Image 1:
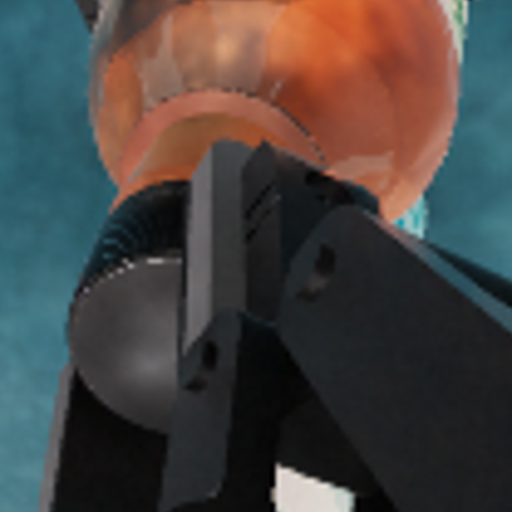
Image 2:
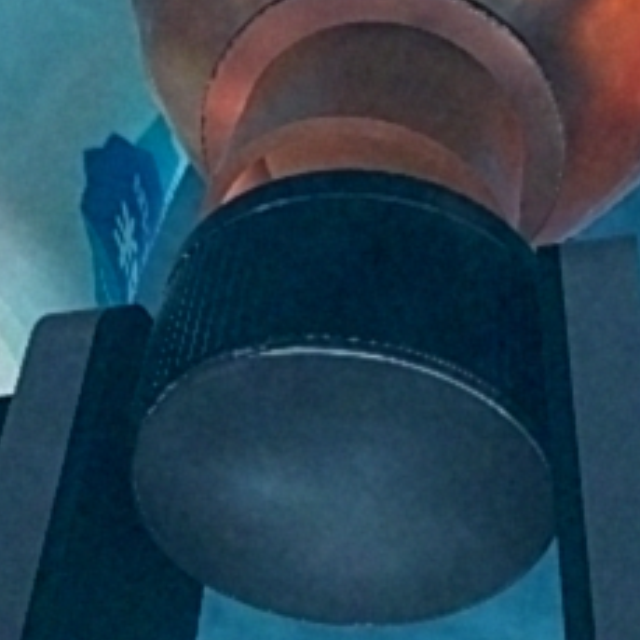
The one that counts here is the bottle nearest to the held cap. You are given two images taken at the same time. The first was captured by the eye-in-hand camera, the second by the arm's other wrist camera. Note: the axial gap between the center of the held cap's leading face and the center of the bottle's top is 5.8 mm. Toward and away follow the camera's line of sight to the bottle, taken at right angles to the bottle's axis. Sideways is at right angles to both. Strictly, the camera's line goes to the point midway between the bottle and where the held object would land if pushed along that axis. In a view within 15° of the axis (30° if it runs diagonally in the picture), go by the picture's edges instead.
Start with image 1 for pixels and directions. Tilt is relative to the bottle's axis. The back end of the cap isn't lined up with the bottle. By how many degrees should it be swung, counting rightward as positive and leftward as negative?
-7°

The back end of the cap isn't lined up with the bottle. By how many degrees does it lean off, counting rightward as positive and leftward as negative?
+7°

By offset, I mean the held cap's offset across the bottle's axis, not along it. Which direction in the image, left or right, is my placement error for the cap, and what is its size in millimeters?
Right, 2.5 mm
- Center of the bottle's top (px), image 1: [194, 245]
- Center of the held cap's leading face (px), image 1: [202, 273]
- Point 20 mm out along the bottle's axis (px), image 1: [154, 329]
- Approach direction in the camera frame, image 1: [0.23, -0.42, 0.88]
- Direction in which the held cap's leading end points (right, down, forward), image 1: [0.11, -0.45, 0.89]
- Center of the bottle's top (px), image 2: [353, 258]
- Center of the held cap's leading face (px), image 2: [360, 327]
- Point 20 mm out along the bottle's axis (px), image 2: [309, 428]
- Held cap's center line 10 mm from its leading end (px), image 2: [350, 425]
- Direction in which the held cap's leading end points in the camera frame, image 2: [0.07, -0.66, 0.75]
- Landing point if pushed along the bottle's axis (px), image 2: [370, 282]
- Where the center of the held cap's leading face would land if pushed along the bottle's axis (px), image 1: [212, 250]

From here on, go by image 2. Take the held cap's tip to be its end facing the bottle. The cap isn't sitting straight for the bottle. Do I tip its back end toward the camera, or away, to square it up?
Toward

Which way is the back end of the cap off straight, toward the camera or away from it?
Away from the camera, by 5°.
